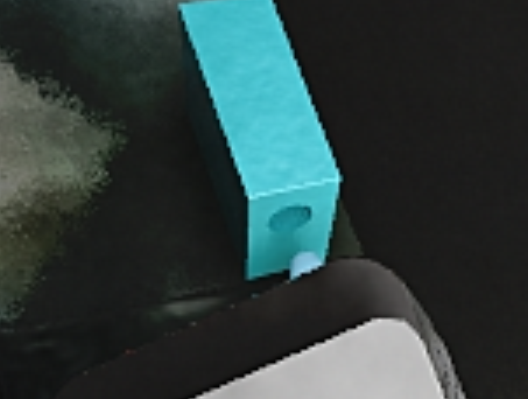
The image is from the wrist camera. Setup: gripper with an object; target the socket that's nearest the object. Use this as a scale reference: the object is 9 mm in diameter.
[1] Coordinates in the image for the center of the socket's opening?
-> (290, 218)
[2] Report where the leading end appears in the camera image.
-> (303, 260)
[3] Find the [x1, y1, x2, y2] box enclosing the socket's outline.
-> [267, 204, 312, 231]
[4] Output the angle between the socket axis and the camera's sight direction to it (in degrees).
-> 61°
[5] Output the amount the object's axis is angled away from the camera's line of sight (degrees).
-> 65°
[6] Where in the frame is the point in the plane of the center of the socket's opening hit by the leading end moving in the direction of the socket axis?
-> (290, 225)
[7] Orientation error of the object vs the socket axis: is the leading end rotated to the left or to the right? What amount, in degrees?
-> 0°
